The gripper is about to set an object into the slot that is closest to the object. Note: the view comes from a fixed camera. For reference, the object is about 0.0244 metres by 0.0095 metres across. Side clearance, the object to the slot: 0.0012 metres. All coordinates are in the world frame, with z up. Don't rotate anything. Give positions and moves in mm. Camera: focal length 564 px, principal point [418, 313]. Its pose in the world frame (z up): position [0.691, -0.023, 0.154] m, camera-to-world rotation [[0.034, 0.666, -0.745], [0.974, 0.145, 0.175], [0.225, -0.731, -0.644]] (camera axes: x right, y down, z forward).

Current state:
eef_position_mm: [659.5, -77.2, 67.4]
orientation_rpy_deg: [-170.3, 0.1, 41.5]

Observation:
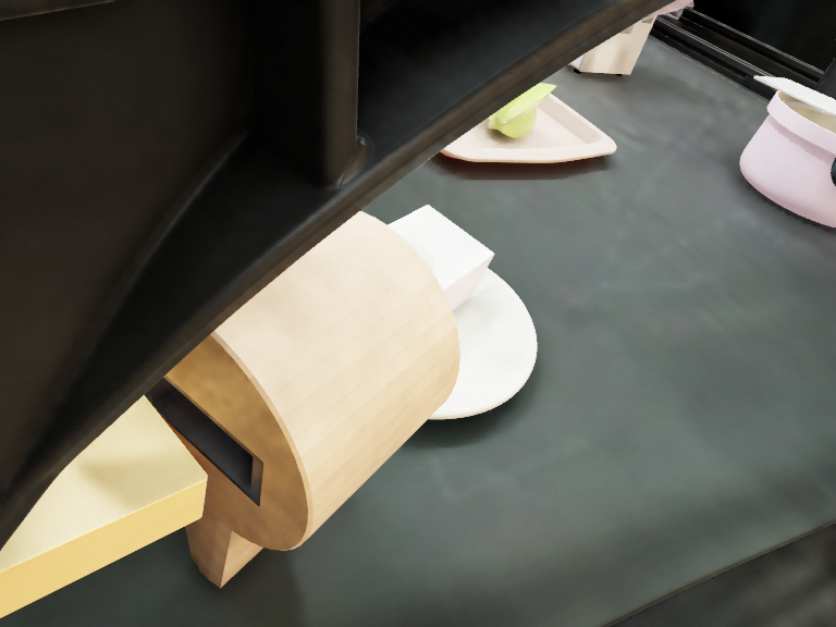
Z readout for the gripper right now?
67.4
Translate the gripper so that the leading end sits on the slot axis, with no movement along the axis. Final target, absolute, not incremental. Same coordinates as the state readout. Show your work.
Now at [659.5, -77.2, 67.4]
Move by [1.1, 1.4, 3.9]
x: 659.5 + 1.1 = 660.6
y: -77.2 + 1.4 = -75.8
z: 67.4 + 3.9 = 71.3
Final answer: [660.6, -75.8, 71.3]
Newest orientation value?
[-170.3, 0.1, 41.5]
